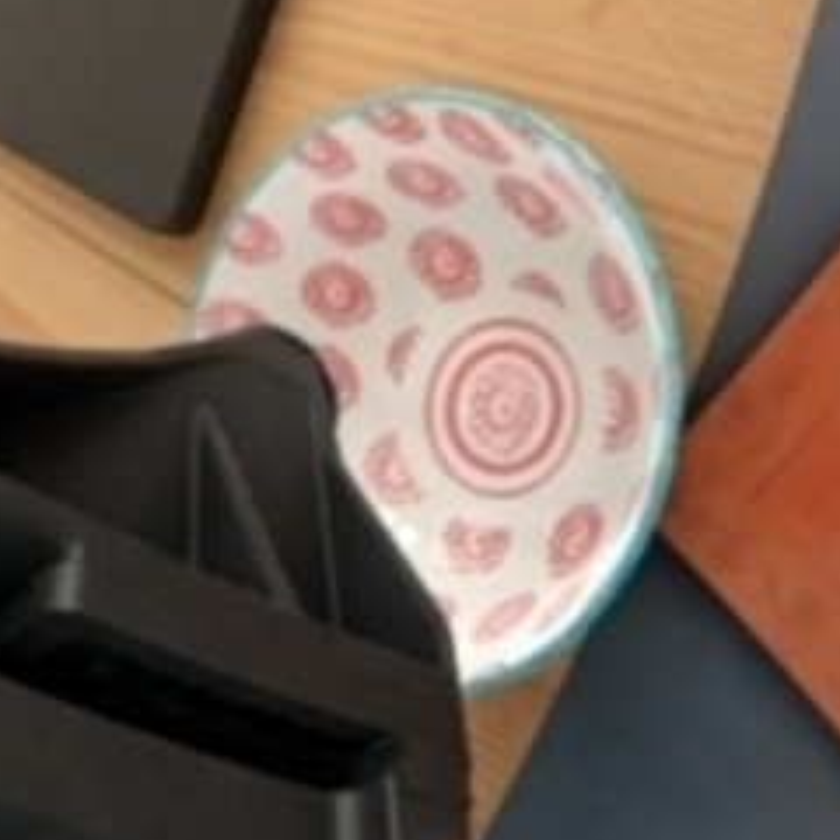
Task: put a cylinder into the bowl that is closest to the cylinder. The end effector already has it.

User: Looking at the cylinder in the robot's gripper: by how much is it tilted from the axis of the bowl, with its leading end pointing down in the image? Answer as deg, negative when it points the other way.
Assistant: -15
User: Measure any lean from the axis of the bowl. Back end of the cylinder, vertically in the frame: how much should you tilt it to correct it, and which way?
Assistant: 15°, up
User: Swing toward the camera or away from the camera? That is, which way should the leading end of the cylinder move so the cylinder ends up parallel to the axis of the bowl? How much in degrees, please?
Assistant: Toward, 12 deg
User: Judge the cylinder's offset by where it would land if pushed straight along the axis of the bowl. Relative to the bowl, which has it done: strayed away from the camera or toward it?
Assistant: away
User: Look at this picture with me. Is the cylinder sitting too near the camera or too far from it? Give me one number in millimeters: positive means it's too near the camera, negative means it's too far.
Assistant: -8 mm
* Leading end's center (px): [270, 400]
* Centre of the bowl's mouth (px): [386, 394]
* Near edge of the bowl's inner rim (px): [664, 395]
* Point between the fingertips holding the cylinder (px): [225, 403]
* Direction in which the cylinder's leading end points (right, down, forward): [0.48, -0.09, 0.87]
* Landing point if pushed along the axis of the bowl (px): [354, 402]
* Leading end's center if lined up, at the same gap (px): [303, 391]
